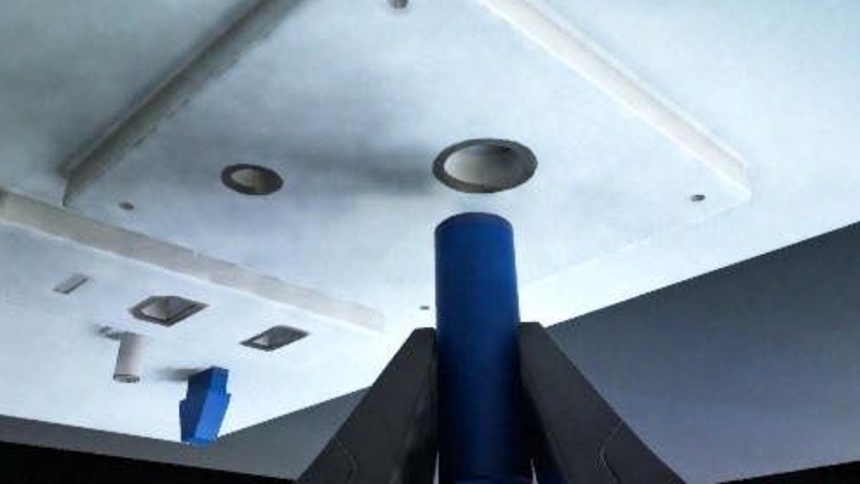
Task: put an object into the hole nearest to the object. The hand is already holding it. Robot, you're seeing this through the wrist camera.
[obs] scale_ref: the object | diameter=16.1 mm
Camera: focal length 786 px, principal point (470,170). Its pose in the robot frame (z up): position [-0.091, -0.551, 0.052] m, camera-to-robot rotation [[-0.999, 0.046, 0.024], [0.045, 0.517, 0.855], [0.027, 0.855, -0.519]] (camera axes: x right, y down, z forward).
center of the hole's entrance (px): (484,167)
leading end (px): (473,230)
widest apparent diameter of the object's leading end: 79 px
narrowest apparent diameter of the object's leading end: 37 px
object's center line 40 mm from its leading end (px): (483,431)
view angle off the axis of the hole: 58.5°
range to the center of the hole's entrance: 16.3 cm
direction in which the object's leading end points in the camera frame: [-0.04, -0.84, 0.53]
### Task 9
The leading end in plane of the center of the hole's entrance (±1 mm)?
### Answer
no
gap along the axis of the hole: 13.0 mm
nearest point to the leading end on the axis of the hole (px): (487,222)
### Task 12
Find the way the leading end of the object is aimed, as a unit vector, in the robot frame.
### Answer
[0.02, 0.02, -1.00]
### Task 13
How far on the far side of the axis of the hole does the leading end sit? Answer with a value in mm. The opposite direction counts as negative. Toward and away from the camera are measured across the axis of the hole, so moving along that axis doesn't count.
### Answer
3.1
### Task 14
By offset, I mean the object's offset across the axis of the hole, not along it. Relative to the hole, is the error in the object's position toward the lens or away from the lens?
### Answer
Away from the lens
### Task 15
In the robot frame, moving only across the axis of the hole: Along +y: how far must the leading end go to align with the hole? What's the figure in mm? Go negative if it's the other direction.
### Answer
-3.0
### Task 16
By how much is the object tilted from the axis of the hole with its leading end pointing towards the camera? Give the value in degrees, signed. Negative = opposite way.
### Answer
-1.1
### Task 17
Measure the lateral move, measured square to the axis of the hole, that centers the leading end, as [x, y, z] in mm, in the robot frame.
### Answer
[-2.9, -3.0, 0.0]
